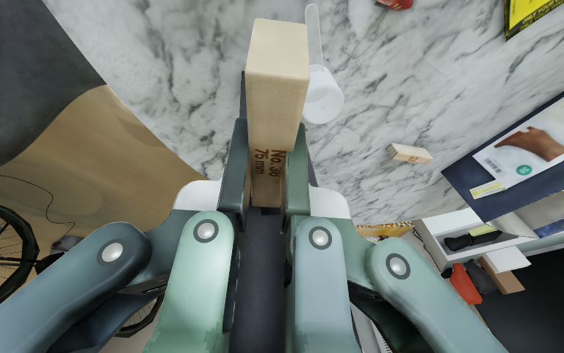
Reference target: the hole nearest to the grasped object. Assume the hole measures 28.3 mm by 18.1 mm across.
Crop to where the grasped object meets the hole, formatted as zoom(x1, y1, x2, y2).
zoom(160, 0, 420, 260)
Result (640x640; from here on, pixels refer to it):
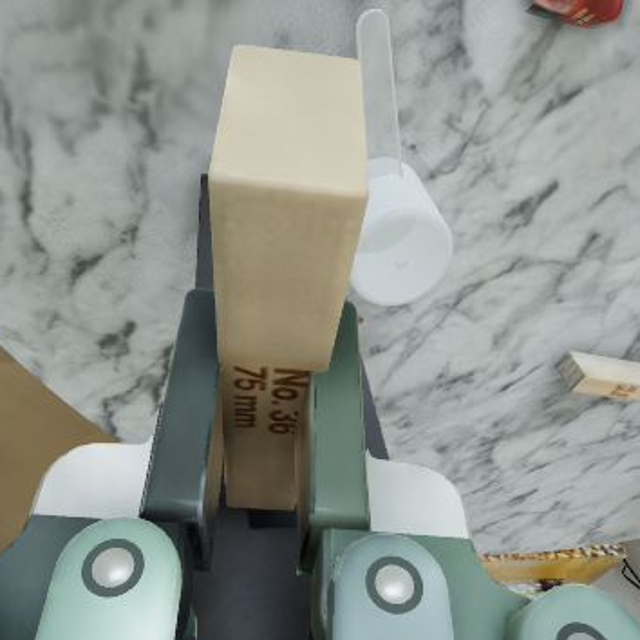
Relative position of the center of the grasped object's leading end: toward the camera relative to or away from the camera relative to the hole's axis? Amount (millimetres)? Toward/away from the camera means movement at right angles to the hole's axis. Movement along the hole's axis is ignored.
toward, 0.6 mm
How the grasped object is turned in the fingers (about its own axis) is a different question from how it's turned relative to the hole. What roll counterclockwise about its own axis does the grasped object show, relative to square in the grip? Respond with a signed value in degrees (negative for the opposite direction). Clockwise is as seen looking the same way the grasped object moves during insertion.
0
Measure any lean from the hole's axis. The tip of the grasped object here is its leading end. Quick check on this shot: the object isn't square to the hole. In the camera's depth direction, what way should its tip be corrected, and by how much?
Toward the camera, 10°
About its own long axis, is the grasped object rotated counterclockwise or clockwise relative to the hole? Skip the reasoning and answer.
clockwise
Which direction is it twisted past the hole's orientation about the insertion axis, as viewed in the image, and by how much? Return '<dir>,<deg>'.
clockwise,6
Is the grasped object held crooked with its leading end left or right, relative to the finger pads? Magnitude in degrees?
0°
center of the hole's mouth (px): (285, 474)
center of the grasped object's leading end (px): (263, 458)
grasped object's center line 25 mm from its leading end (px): (269, 394)
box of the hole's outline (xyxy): [244, 428, 331, 529]
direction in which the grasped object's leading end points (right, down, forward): [-0.10, 0.51, 0.85]
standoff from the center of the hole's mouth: 6.1 mm
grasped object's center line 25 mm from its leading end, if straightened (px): (269, 377)
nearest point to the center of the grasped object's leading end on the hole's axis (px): (287, 458)
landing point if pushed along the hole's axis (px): (262, 474)
